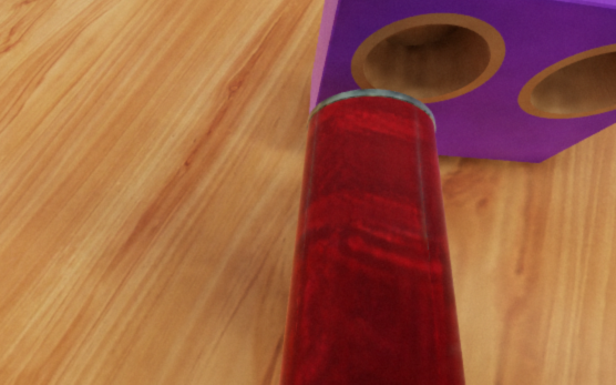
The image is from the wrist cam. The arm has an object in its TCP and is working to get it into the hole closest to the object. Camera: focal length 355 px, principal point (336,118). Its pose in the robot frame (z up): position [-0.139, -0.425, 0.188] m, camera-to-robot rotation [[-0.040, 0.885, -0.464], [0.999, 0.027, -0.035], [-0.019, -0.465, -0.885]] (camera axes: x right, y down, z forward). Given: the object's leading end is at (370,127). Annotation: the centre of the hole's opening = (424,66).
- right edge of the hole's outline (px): (489,60)
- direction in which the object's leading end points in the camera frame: [0.05, -0.83, 0.56]
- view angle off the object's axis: 57.4°
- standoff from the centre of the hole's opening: 21.2 mm
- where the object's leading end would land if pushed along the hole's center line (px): (368,72)
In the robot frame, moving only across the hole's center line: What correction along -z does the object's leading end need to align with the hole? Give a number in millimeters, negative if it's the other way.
-3.6
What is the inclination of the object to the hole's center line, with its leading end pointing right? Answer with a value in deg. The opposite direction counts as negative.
0.6
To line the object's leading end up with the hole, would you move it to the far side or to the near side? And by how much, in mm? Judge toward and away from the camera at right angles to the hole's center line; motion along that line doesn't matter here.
0.4 mm to the near side
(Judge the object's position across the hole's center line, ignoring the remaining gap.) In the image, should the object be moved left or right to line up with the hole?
Right
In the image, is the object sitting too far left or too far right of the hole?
Left
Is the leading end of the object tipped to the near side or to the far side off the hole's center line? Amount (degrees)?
6.5° to the far side
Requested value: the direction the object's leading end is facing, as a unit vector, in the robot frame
[-0.99, 0.01, -0.11]
